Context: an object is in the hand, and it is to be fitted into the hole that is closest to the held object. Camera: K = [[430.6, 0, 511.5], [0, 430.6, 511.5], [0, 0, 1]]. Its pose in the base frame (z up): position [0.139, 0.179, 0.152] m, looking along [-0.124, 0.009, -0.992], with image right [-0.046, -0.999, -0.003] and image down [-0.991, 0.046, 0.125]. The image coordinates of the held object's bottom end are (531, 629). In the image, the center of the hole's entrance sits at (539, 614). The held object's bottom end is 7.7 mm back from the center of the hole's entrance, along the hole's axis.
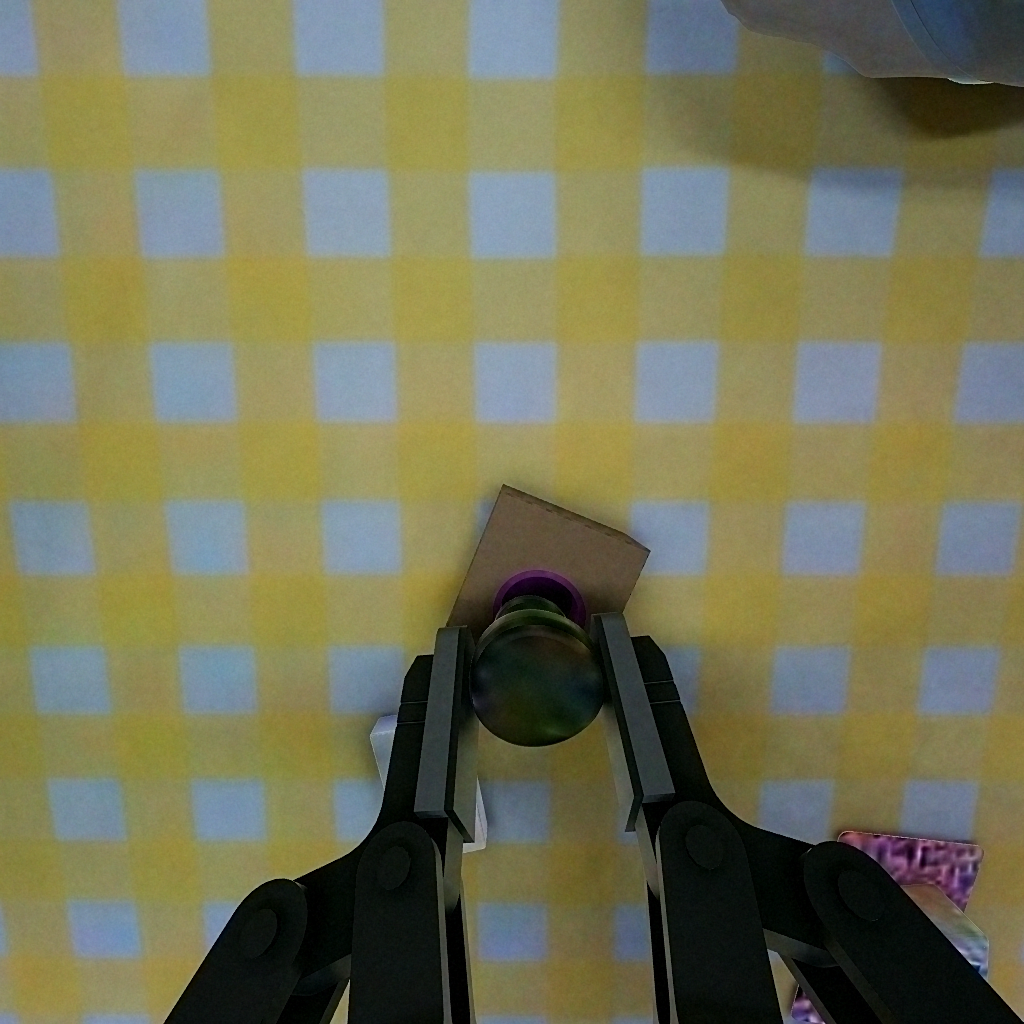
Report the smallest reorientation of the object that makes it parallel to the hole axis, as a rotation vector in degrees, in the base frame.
[1, 2, 0]

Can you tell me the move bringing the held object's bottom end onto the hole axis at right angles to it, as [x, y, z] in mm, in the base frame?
[1.3, -2.7, 0.0]

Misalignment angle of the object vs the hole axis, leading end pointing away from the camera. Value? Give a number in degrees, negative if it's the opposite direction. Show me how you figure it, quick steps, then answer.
Leading end at (531, 629)
20 mm back along its center line: (533, 667)
If it were straight, that would be at (534, 663)
The difference has a component of 3.2 px away from the camera
At about 4.1 px/mm, that's 3.2 / 4.1 = 0.8 mm
Its back end leans asin(0.8 / 20) = 2° that way, so its leading end points toward the camera
=> -2

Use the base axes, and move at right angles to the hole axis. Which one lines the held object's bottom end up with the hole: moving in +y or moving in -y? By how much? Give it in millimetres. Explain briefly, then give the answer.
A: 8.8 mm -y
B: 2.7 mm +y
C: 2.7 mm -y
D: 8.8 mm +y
Move right ≈ 2.8 mm, along [0.09, -1.00, 0.00]
Move away from the camera ≈ -1.1 mm, along [-1.00, -0.09, 0.00]
y: 2.8 × -1.0 + -1.1 × -0.09 = -2.7 mm
=> C

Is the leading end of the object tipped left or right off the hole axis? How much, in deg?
right, 1°

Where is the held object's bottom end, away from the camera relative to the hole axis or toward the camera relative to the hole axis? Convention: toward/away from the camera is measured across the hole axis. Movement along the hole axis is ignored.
away

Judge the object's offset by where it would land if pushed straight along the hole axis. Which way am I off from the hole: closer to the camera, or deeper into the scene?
Deeper into the scene.

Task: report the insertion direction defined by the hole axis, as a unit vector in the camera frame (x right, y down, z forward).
[0.00, -0.12, 0.99]

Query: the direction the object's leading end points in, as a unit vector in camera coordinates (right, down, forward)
[0.02, -0.17, 0.99]

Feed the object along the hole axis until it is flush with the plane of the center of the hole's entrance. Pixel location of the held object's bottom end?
(530, 619)

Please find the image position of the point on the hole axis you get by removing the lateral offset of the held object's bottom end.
(540, 624)
